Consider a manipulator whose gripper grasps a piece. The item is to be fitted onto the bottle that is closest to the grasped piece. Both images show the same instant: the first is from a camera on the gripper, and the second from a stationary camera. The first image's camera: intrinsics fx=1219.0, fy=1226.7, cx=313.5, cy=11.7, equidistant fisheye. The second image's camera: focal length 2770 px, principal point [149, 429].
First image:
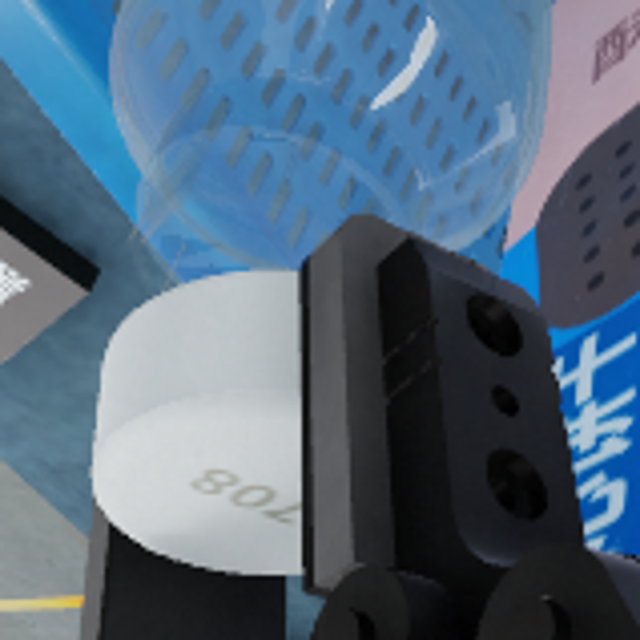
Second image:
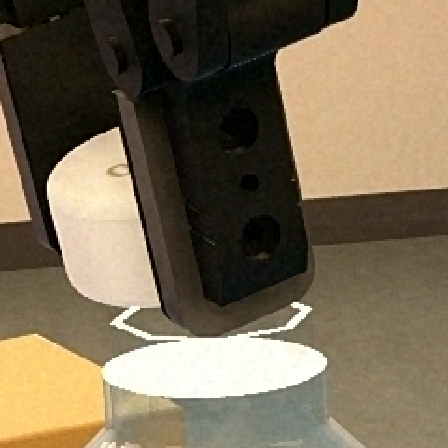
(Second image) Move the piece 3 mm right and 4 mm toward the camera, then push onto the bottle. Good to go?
No. That move goes the wrong way. Tilt the piece's back end 9° right and 11° away from the camera, pivoting on its leading end. Move the piece 3 mm right and 4 mm away from the camera. Then slide it straight on.
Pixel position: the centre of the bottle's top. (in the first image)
[254, 287]
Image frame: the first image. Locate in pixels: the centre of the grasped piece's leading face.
[272, 369]
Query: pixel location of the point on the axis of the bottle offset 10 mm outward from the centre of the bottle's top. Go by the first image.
[229, 354]
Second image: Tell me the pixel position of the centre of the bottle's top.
[211, 315]
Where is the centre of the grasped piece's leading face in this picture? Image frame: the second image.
[187, 255]
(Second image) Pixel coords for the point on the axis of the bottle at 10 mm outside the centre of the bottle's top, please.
[207, 250]
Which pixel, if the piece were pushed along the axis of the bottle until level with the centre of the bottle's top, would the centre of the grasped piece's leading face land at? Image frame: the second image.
[191, 322]
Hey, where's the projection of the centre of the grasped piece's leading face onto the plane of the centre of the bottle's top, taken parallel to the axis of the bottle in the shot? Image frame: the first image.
[295, 300]
